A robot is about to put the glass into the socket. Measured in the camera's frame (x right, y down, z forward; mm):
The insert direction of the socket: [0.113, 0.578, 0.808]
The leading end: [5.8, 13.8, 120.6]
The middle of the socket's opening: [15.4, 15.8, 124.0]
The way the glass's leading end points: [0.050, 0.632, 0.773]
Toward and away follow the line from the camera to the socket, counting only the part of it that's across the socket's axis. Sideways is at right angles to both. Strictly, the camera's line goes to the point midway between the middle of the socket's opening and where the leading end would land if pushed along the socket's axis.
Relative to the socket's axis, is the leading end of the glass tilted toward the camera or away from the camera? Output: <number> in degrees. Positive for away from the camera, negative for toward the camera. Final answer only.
-4
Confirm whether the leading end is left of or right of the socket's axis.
Left
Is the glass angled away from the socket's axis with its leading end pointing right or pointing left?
Left
